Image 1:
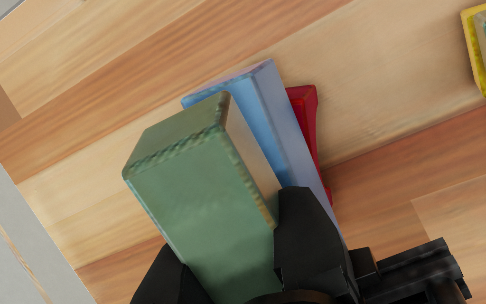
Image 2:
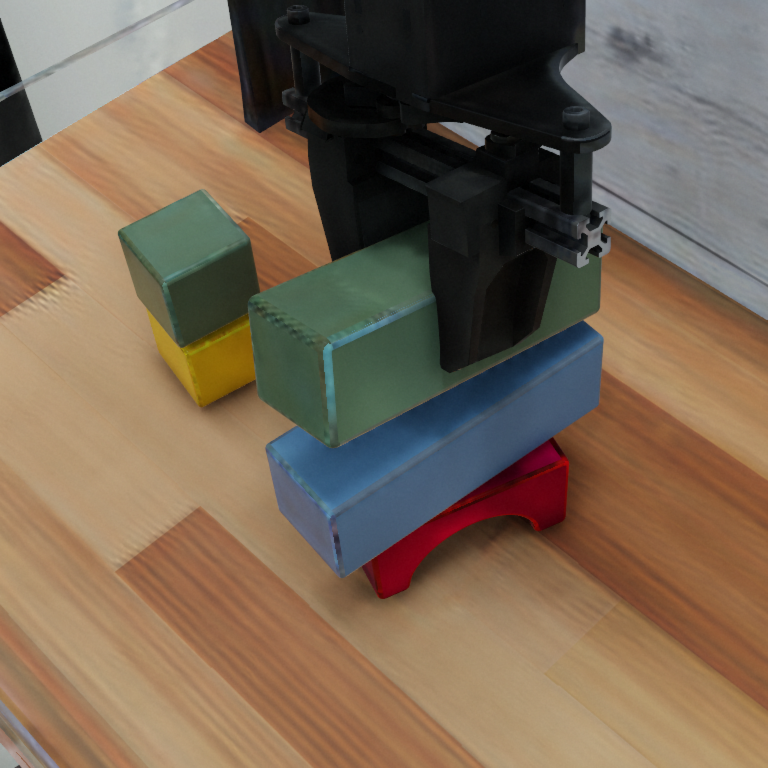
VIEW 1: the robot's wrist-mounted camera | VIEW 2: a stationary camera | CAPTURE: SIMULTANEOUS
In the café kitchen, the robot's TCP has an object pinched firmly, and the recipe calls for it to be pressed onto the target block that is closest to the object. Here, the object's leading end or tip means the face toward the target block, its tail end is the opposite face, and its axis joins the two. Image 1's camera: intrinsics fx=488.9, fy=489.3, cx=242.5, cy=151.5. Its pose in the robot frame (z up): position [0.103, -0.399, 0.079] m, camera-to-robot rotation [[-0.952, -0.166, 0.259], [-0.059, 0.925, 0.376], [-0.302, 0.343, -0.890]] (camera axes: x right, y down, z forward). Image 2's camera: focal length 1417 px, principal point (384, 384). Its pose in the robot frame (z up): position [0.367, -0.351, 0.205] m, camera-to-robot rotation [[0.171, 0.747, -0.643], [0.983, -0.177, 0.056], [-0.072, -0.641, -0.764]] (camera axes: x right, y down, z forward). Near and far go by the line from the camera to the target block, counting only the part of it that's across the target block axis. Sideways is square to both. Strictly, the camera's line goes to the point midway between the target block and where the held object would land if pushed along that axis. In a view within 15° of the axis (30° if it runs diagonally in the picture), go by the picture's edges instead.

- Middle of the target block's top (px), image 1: (262, 201)
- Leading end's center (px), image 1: (250, 218)
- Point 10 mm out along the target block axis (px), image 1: (254, 213)
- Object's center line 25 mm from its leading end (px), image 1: (248, 266)
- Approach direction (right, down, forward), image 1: [0.30, -0.34, 0.89]
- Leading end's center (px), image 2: (435, 355)
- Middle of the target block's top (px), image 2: (436, 389)
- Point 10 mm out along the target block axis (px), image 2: (434, 363)
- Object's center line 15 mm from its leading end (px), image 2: (432, 303)
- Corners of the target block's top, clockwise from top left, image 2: (261, 445), (528, 274), (604, 335), (331, 520)
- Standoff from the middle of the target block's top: 13.5 mm
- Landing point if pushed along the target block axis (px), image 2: (437, 390)
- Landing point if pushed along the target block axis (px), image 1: (261, 201)

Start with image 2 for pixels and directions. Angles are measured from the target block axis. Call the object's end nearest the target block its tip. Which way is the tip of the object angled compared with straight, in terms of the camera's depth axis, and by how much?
Toward the camera, 16.4°

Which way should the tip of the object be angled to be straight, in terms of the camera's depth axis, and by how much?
Away from the camera, 16.4°

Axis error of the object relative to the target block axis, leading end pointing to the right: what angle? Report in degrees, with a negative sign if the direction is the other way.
-1.0

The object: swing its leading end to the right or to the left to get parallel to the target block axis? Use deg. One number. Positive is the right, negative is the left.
+1.0

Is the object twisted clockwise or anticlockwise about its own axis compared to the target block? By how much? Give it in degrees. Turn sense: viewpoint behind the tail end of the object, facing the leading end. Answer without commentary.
Anticlockwise, 2.3 degrees

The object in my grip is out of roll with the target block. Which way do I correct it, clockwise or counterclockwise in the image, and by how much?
Clockwise, by 2.3°.

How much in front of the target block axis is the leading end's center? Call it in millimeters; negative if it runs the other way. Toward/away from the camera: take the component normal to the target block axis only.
+0.4
